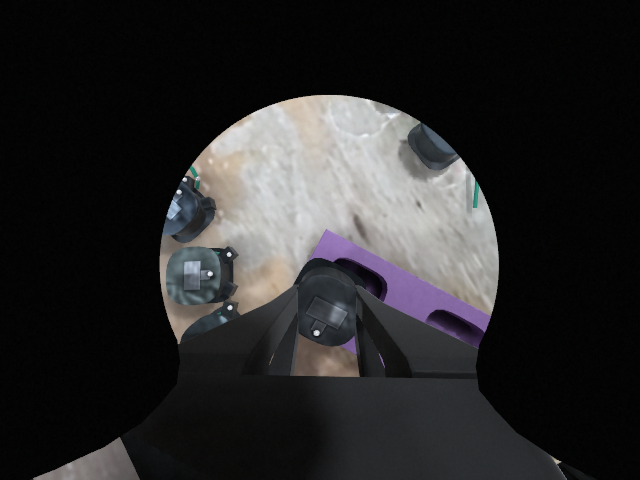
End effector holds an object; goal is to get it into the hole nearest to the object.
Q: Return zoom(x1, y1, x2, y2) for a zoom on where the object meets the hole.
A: zoom(240, 230, 440, 430)
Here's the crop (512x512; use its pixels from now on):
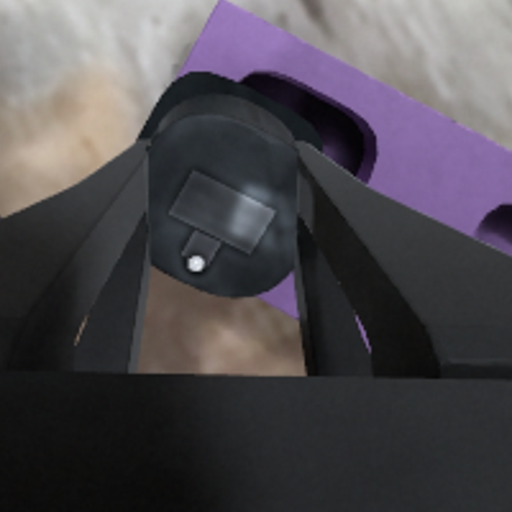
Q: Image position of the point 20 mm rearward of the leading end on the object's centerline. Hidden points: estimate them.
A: (217, 216)
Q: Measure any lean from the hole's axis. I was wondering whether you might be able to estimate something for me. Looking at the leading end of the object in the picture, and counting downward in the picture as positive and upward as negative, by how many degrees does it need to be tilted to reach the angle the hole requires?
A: +20°
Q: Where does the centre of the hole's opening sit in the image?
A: (281, 168)
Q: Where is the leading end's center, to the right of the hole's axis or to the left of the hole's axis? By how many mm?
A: left, 14.1 mm
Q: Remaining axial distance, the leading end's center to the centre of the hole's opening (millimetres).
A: Hard to tell from nearly end-on: about 0 to 16 mm. A side view would settle it.
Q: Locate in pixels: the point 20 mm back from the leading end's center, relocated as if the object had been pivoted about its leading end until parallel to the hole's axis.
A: (217, 178)
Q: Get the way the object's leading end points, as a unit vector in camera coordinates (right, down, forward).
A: [0.03, -0.21, 0.98]
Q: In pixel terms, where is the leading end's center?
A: (218, 169)
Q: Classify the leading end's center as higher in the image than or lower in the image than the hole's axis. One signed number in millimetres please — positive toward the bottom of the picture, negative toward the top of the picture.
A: -0.7
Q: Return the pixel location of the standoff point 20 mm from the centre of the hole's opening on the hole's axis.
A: (290, 176)
